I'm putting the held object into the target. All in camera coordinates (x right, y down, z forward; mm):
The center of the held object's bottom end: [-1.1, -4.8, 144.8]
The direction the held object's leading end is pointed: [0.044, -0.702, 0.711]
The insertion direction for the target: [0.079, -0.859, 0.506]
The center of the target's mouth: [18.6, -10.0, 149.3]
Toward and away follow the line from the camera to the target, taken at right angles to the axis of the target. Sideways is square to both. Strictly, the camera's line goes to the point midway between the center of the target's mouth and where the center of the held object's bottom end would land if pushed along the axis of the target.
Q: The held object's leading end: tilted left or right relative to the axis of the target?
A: Left

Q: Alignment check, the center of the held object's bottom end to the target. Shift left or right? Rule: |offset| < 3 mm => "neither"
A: Right

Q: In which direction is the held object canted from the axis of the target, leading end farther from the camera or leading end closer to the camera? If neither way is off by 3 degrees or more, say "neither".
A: Farther
